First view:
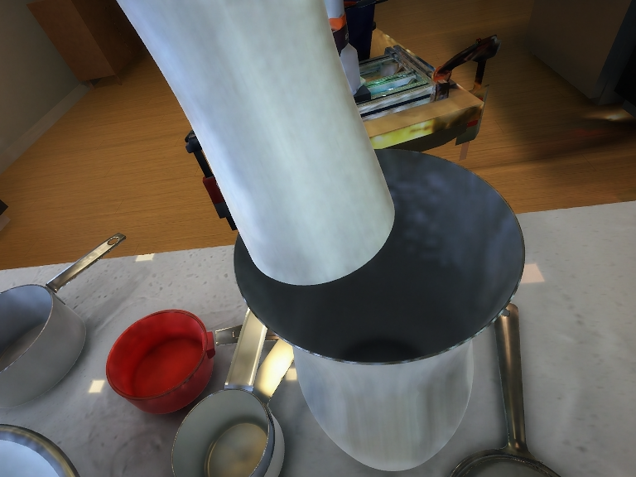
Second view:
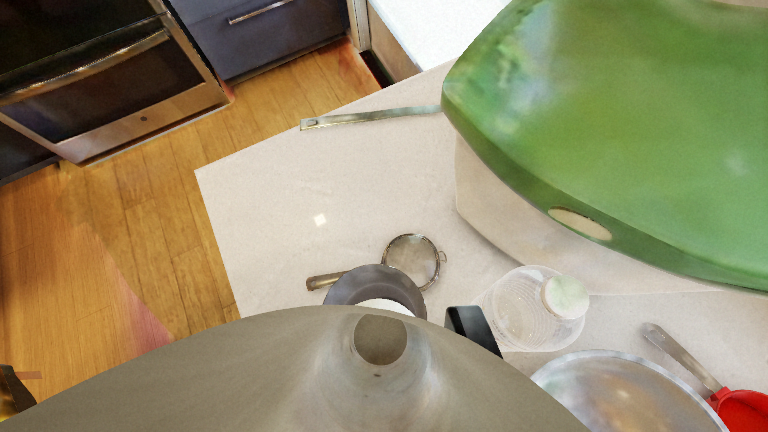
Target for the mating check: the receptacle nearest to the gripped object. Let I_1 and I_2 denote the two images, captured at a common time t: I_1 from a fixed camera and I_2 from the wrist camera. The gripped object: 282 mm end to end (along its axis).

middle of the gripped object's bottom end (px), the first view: (320, 225)
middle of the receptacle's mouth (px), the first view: (366, 228)
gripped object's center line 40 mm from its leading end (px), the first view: (264, 93)
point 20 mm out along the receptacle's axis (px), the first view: (361, 173)
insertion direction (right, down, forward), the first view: [0.17, 0.66, 0.73]
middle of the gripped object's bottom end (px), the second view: (381, 333)
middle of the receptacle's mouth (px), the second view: (373, 317)
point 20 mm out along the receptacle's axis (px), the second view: (371, 314)
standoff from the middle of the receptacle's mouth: 3.8 mm
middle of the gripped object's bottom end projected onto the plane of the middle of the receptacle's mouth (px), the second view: (381, 333)
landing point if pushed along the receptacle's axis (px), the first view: (322, 234)
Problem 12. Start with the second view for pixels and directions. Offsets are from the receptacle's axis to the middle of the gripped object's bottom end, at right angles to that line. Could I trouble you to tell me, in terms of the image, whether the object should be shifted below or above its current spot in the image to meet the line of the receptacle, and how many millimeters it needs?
Above, 11.4 mm
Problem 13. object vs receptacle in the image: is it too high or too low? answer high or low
low
